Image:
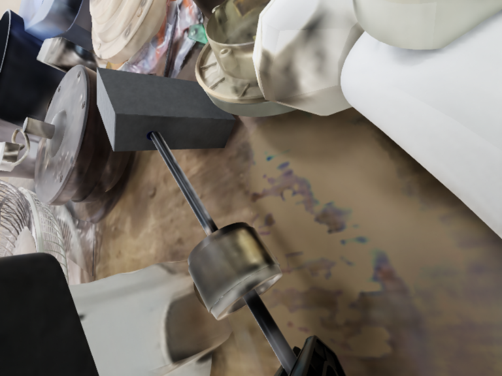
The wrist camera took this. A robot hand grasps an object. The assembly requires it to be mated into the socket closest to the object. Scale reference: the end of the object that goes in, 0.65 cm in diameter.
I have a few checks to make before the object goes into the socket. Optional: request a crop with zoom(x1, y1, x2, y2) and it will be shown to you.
zoom(100, 80, 200, 180)
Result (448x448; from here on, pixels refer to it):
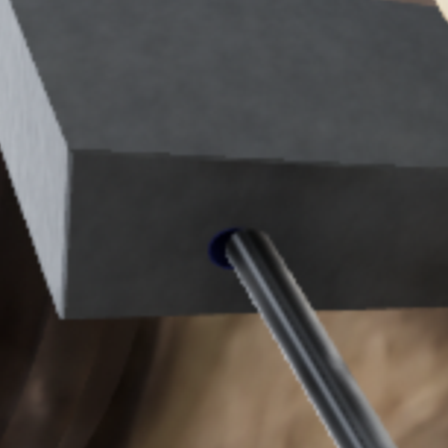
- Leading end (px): (245, 242)
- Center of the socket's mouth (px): (234, 248)
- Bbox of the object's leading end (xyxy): [223, 224, 267, 260]
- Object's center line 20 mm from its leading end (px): (296, 328)
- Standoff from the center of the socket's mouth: 7.9 mm
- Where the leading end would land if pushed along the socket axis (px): (229, 211)
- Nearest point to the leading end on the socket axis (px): (250, 280)
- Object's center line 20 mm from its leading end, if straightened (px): (288, 330)
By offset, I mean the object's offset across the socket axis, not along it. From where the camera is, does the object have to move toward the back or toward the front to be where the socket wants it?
back
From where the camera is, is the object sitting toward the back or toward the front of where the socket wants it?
front
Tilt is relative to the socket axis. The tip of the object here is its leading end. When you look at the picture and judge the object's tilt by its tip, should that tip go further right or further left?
The tip should go further right.
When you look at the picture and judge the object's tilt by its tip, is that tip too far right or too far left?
The tip is too far left.
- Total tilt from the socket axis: 3°
